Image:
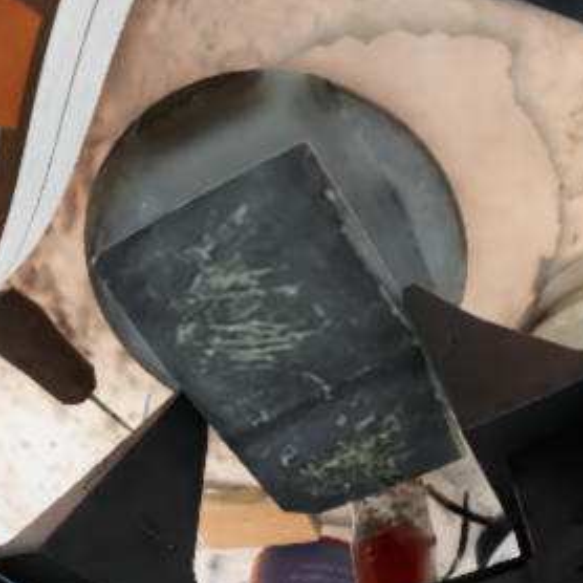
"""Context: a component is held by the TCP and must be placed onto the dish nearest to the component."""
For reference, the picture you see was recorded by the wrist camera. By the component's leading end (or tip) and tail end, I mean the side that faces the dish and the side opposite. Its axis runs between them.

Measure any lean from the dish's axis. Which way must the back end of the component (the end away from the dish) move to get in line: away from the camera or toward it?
Away from the camera
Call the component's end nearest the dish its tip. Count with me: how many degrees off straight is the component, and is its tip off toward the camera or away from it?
3 degrees, away from the camera.
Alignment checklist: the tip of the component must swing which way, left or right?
left
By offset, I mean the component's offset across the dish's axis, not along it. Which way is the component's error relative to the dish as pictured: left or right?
Right
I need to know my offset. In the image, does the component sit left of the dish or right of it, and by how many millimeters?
Right of it, 14 mm
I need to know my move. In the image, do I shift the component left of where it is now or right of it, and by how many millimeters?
Left of it, 14 mm
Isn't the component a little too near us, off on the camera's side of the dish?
No
